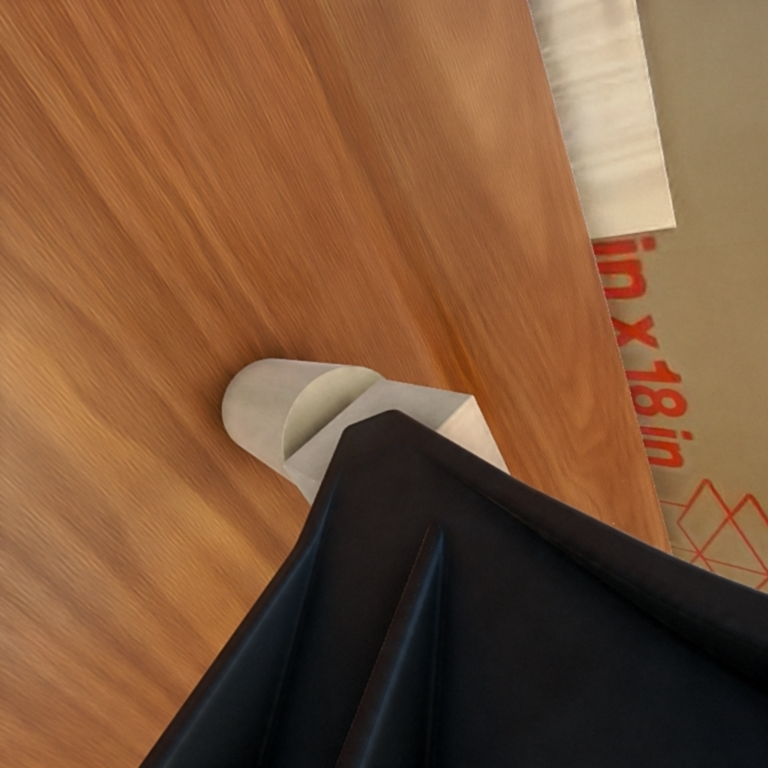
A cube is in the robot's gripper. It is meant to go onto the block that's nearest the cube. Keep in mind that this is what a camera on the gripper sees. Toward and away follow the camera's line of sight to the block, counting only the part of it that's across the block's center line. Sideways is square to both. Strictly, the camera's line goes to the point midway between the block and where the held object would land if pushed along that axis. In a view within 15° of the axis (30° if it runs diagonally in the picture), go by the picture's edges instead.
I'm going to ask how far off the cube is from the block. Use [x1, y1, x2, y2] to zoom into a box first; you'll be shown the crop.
[210, 300, 500, 590]
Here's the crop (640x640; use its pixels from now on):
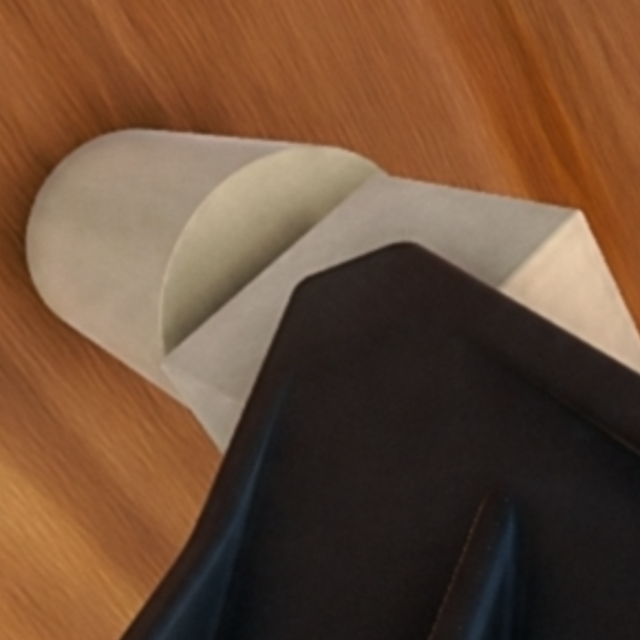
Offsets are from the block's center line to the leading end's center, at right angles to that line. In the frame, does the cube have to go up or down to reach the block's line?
It has to go up in the frame.
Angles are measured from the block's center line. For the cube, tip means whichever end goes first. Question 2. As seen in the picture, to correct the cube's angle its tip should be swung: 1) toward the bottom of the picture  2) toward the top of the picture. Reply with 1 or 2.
2
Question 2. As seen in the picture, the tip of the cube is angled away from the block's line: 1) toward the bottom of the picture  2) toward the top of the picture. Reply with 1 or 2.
1
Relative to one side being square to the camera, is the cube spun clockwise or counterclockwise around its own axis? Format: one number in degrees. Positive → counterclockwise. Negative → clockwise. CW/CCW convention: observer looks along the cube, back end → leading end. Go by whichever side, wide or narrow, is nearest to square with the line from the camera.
-28
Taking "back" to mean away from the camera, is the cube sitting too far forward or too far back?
too far back
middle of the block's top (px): (303, 296)
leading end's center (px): (342, 375)
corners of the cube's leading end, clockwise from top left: (155, 362), (374, 168), (494, 386), (310, 580)
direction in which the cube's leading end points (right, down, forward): [-0.60, -0.13, 0.79]
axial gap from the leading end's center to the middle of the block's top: 7 mm
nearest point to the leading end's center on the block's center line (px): (342, 317)
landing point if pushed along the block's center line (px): (303, 352)
